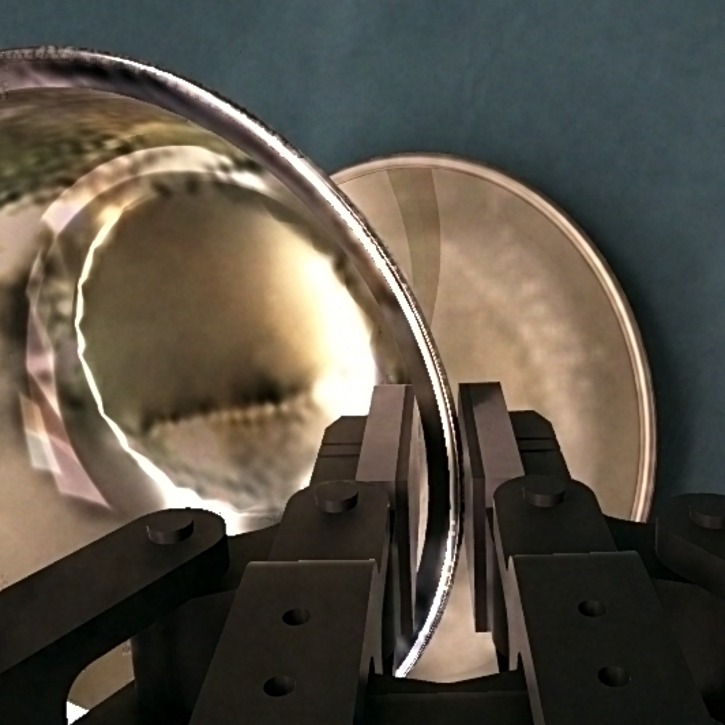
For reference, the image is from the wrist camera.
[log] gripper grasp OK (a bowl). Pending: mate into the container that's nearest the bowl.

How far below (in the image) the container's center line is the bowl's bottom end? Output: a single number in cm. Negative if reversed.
-1.43

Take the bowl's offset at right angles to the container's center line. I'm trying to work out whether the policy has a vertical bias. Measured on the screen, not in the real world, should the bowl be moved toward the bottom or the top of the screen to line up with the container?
Bottom

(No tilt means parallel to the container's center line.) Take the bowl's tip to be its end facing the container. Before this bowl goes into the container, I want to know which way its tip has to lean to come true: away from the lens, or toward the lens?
Toward the lens

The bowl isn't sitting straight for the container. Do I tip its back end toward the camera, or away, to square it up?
Away

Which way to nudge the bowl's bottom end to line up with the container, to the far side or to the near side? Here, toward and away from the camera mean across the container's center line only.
near side

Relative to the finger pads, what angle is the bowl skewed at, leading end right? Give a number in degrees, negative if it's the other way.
+18

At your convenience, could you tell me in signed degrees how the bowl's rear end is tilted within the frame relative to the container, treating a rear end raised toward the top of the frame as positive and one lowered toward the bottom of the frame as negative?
-23°

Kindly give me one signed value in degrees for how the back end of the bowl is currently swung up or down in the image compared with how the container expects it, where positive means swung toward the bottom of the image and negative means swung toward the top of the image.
+23°

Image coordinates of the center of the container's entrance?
(380, 429)

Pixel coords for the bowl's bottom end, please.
(225, 355)

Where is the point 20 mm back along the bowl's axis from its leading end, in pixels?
(172, 390)

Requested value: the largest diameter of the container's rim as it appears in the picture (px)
551

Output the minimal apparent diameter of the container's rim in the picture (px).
449

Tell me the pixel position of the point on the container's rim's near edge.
(639, 450)

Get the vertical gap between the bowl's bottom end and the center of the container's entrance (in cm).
4.40

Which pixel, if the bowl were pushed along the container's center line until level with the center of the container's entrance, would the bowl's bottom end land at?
(352, 368)
